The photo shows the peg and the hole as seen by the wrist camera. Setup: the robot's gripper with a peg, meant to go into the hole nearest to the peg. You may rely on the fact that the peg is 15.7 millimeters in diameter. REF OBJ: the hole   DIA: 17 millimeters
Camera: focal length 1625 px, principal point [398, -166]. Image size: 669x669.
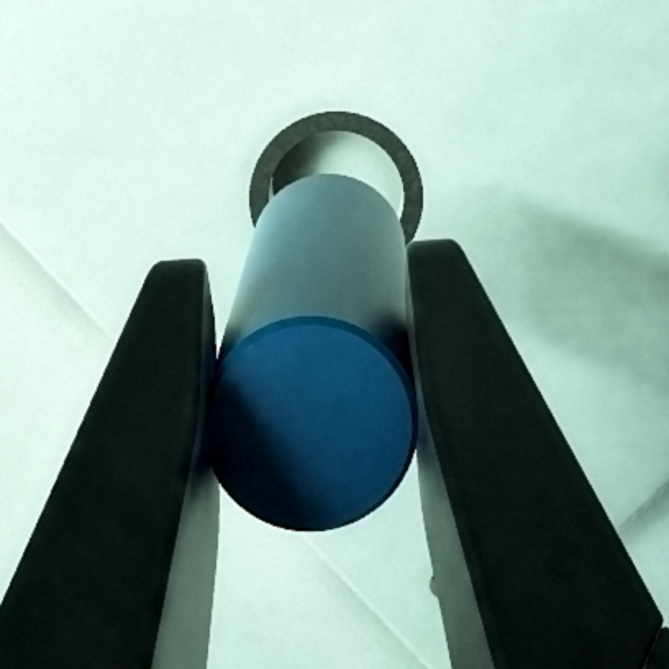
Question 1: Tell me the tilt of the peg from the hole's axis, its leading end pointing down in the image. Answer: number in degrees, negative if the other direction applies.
+1

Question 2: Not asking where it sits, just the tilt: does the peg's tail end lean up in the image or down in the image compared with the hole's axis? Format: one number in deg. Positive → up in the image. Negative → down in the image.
+1

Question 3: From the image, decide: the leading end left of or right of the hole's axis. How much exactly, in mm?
Right, 0.1 mm

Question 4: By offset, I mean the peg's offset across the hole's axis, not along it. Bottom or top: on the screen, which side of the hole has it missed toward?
top

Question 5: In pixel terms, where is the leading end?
[328, 249]

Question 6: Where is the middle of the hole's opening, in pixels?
[336, 198]

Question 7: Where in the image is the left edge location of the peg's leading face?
[251, 249]

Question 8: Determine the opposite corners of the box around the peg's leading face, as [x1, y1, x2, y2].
[251, 172, 405, 325]

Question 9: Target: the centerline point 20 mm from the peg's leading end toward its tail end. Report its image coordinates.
[322, 307]

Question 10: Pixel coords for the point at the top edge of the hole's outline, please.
[336, 130]

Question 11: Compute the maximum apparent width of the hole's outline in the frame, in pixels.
136 px

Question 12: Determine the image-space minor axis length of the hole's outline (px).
134 px

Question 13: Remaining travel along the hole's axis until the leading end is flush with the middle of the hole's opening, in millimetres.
Unclear when looking along the axis: roughly 34 to 56 mm. A side view would help.

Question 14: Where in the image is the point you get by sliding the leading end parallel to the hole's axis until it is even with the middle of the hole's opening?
[337, 165]

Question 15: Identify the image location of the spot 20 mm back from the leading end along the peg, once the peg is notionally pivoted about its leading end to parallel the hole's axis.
[322, 309]
